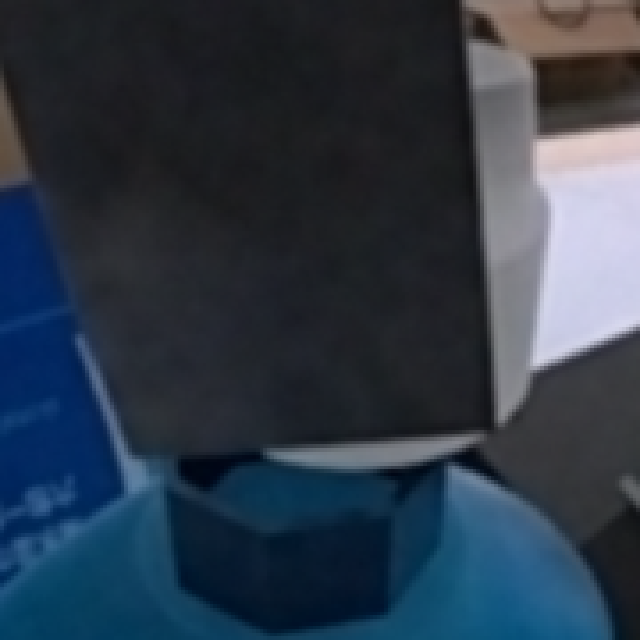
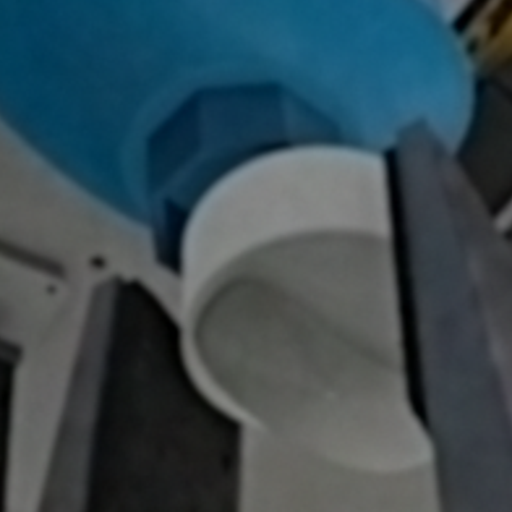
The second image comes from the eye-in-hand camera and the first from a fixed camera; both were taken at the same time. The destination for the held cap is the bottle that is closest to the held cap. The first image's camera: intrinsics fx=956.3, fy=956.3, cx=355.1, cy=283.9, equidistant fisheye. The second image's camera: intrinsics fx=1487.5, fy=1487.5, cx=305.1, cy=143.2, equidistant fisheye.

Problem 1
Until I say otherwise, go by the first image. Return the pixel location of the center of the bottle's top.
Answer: x=297, y=429
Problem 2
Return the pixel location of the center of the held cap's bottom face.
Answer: x=355, y=354
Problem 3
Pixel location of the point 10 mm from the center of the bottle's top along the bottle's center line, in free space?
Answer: x=295, y=333
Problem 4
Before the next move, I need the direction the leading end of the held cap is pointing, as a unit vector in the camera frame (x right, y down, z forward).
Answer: [0.01, 0.87, 0.49]
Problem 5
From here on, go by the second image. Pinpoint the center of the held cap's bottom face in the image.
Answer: x=313, y=250
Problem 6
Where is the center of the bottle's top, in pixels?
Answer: x=250, y=224
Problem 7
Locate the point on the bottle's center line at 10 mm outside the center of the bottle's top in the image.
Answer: x=255, y=279
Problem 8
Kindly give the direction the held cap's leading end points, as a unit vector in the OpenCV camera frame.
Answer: [-0.08, -0.60, 0.80]
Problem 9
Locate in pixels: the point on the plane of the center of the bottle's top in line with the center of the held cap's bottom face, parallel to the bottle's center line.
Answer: x=310, y=228
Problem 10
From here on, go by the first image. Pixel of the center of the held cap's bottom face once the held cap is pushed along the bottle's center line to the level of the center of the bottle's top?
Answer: x=355, y=393
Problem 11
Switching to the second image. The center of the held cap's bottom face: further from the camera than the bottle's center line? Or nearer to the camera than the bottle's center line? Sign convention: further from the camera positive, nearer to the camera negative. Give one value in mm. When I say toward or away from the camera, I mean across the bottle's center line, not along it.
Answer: 2
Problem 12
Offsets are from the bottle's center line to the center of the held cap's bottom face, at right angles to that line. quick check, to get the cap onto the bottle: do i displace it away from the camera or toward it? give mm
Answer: toward the camera, 2 mm
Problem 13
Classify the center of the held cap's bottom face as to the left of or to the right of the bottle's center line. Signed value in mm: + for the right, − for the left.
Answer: 7
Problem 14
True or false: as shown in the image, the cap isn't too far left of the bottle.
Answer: True
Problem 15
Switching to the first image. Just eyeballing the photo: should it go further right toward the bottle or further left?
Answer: It should go further left.
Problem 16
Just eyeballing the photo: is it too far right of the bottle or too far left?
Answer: It's too far right.
